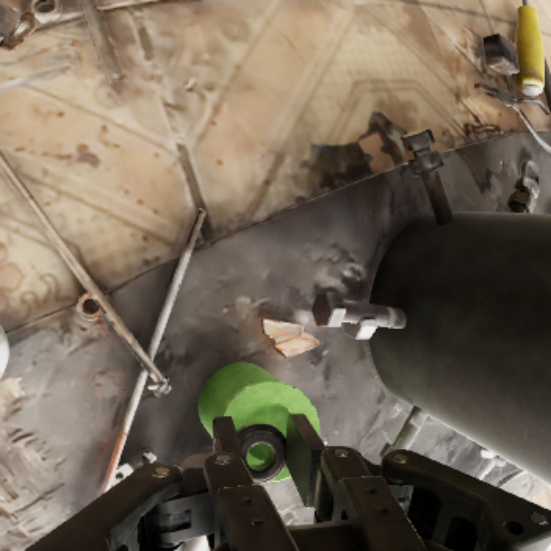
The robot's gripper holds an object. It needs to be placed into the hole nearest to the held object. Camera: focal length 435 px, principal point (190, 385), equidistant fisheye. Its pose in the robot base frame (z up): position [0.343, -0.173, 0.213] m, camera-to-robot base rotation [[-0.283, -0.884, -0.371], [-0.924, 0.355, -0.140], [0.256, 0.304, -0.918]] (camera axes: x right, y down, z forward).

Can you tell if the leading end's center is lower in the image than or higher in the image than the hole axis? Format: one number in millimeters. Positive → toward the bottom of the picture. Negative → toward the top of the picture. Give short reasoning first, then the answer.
Leading end at (256, 451), hole at (270, 432)
Gap along the axis ≈ 13.4 mm
Pushed straight in, it lands at (252, 446)
Its miss has a component of 14.1 px toward the bottom of the picture
Scale that way ≈ 2.23 px/mm
Offset = 14.1 / 2.23 = 6.3 mm
Final answer: 6.3
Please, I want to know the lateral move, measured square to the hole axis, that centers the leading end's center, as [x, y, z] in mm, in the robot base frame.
[3.4, -9.6, 0.4]
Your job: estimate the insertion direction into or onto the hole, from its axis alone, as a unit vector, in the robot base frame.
[-0.37, -0.17, -0.91]
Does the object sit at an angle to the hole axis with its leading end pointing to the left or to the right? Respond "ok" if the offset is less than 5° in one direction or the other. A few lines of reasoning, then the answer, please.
Leading end at (256, 451)
10 mm back along its center line: (260, 457)
If it were straight, that would be at (259, 455)
The difference has a component of 1.1 px to the right
At about 2.53 px/mm, that's 1.1 / 2.53 = 0.4 mm
Its tail end leans asin(0.4 / 10) = 2° that way, so its leading end points to the left
Final answer: ok
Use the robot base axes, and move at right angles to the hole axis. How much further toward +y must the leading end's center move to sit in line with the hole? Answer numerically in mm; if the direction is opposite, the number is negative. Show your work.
Move to the right ≈ 8.0 mm, along [-0.27, -0.92, 0.28]
Move toward the bottom of the picture ≈ -6.3 mm, along [-0.89, 0.35, 0.30]
y: 8.0 × -0.92 + -6.3 × 0.35 = -9.6 mm
Final answer: -9.6
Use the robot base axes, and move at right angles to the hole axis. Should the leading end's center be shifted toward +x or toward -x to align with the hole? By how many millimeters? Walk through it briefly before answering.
Move to the right ≈ 8.0 mm, along [-0.27, -0.92, 0.28]
Move toward the bottom of the picture ≈ -6.3 mm, along [-0.89, 0.35, 0.30]
x: 8.0 × -0.27 + -6.3 × -0.89 = 3.4 mm
Final answer: +x, 3.4 mm
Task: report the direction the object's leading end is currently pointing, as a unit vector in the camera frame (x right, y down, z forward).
[-0.02, -0.07, 1.00]
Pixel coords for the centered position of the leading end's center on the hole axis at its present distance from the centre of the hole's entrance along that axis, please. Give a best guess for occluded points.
(275, 436)
